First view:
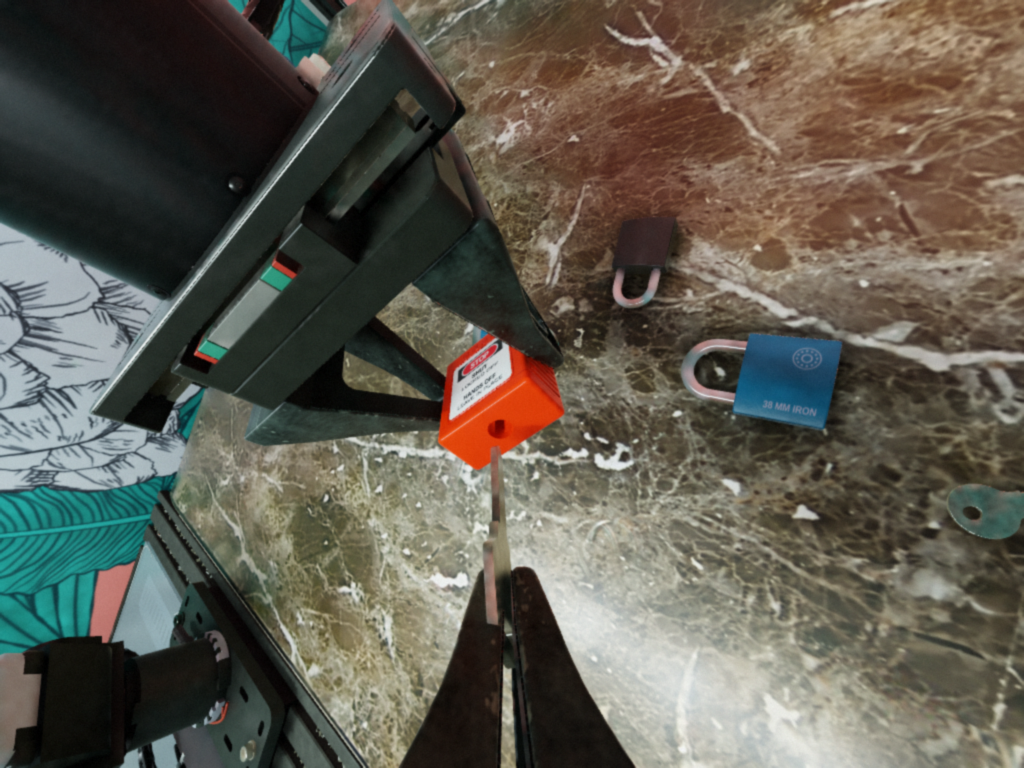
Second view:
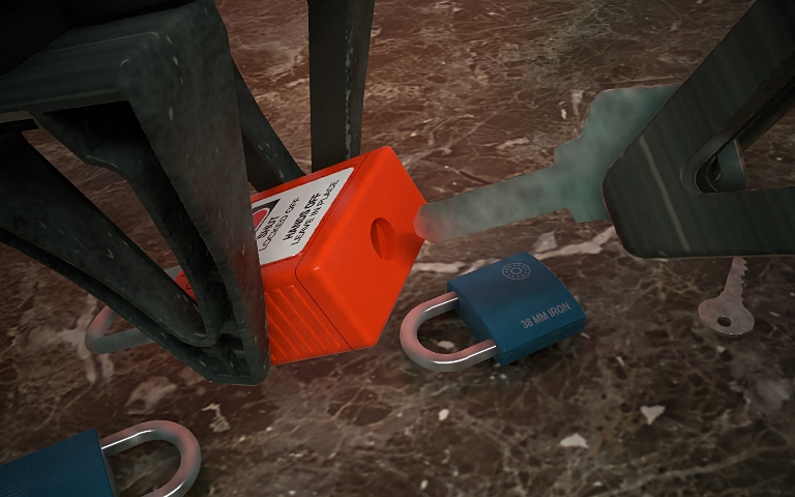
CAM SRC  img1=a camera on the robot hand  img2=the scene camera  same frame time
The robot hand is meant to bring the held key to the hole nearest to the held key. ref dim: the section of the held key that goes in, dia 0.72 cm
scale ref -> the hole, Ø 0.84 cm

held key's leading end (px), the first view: [496, 448]
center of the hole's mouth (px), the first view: [500, 429]
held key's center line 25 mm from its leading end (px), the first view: [499, 519]
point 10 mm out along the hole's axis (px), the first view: [501, 451]
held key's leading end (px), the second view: [416, 227]
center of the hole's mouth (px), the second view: [384, 238]
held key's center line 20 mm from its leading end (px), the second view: [513, 199]
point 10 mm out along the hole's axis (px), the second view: [427, 226]
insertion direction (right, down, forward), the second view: [-0.80, 0.22, 0.56]
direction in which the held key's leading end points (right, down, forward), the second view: [-0.80, 0.22, 0.56]
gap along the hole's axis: 8.7 mm
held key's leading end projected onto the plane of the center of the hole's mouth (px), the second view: [379, 238]
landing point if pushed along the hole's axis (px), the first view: [495, 429]
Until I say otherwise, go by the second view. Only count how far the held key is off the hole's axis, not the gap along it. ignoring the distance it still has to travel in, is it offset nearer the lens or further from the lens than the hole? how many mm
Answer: nearer the lens, 1.6 mm
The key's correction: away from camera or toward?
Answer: Away from the camera.
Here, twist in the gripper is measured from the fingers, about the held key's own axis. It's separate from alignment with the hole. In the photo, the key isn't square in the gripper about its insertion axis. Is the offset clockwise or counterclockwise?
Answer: Counterclockwise
